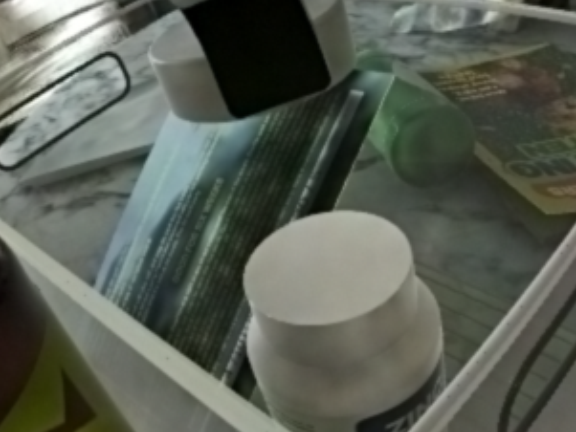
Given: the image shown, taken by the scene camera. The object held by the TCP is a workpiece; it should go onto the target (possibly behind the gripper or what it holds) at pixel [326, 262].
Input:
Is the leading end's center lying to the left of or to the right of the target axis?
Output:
left
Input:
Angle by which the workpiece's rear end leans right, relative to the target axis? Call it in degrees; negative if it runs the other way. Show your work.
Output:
Leading end at (262, 75)
10 mm back along its center line: (249, 38)
If it were straight, that would be at (250, 38)
The difference has a component of 0.7 px left
At about 4.28 px/mm, that's 0.7 / 4.28 = 0.2 mm
Its rear end leans asin(0.2 / 10) = 1° that way, so its leading end points right
Answer: -1
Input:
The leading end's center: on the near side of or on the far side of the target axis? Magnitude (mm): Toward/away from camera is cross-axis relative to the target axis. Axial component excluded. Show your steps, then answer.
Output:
Leading end at (262, 75), target at (326, 262)
Gap along the axis ≈ 37.7 mm
Pushed straight on, it lands at (299, 200)
Its miss has a component of 66.4 px to the far side
Scale that way ≈ 2.33 px/mm
Offset = 66.4 / 2.33 = 28.5 mm
Answer: far side, 28.5 mm
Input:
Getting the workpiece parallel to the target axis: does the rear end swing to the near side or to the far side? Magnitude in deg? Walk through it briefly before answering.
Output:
If it were straight, the workpiece would be seen about 69° from end-on
It's seen about 70° from end-on
Its rear end leans 70 - 69 = 1° to the far side, so its leading end points to the near side
Answer: near side, 1 degree
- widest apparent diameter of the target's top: 171 px
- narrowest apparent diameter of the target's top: 110 px
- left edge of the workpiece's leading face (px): (169, 105)
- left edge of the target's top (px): (242, 283)
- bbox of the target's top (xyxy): [243, 209, 411, 325]
